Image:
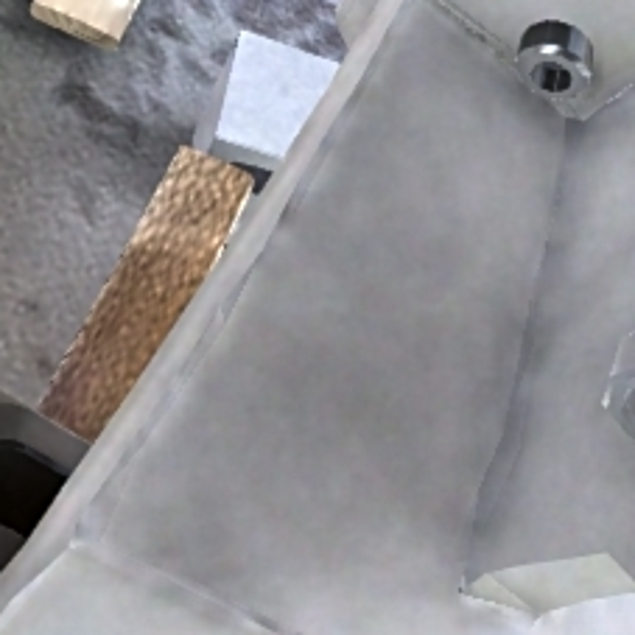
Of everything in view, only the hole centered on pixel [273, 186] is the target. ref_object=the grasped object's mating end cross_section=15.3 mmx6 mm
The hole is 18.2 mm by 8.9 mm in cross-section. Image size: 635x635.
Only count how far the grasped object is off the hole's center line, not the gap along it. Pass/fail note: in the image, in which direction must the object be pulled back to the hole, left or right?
Right
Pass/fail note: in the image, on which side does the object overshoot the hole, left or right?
Left
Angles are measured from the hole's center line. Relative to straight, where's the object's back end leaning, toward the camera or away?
It's leaning away from the camera.
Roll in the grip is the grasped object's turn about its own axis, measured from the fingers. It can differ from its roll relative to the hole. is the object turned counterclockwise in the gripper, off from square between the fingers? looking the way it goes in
yes
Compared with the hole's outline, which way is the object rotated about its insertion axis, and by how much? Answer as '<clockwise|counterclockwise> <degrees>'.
counterclockwise 10.2
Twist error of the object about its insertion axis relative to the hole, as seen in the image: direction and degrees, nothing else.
counterclockwise 10.2°
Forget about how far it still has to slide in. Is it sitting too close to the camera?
Yes
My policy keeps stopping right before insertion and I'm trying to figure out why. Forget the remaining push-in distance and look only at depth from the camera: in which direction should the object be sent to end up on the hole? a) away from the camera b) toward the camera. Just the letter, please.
a
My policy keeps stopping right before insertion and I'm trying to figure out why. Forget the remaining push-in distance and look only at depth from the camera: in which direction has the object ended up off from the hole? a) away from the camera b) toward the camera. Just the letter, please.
b
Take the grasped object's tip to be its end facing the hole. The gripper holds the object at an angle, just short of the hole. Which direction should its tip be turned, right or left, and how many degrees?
Left, 12.4 degrees
